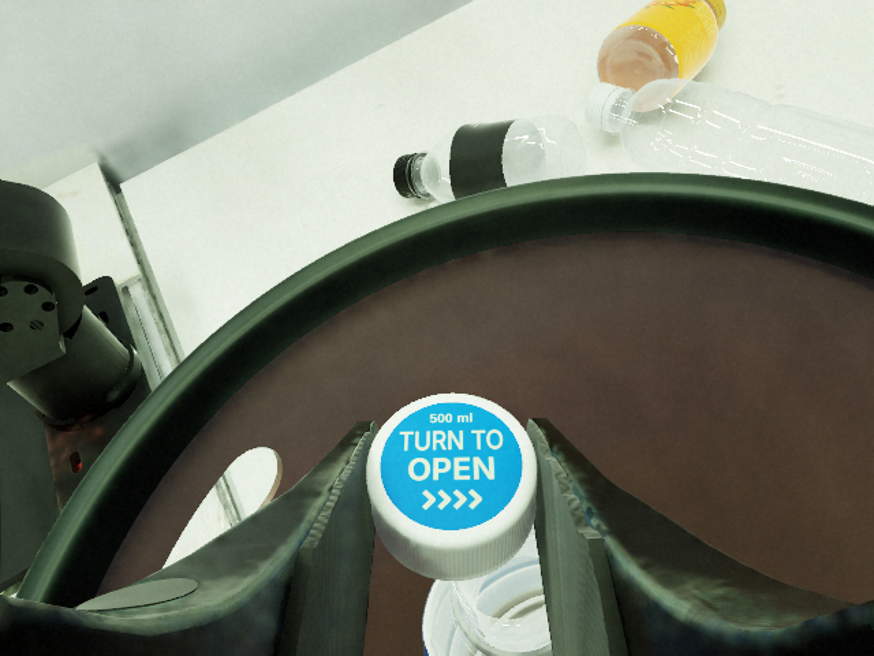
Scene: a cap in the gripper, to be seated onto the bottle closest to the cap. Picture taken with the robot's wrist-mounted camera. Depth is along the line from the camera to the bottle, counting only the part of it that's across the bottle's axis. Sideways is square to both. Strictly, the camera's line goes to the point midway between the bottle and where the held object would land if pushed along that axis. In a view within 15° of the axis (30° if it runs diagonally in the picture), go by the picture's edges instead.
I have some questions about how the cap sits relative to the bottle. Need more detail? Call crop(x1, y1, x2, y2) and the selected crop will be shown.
crop(350, 296, 710, 656)
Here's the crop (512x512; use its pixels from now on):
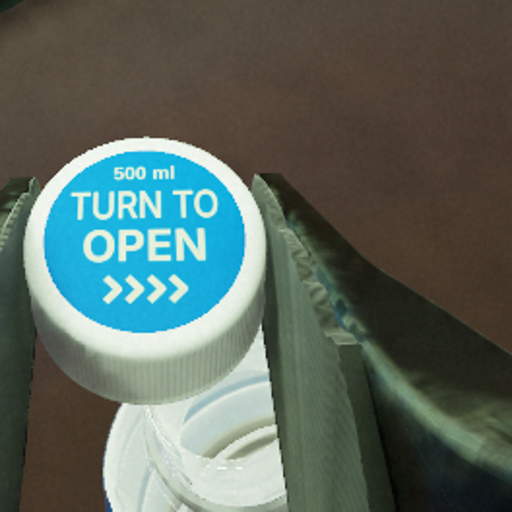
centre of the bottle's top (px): [224, 381]
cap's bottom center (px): [147, 289]
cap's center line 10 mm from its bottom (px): [145, 254]
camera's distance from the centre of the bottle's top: 15.9 cm
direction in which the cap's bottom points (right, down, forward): [0.05, 0.62, 0.78]
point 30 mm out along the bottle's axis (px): [186, 293]
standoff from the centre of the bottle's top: 21.1 mm
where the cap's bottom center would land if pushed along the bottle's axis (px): [177, 349]
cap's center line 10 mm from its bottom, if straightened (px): [130, 256]
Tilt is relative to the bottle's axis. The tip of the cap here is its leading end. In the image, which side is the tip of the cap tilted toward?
Left
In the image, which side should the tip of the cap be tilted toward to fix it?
Right
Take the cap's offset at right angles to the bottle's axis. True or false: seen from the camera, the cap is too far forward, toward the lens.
False
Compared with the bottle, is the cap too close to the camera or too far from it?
Too far
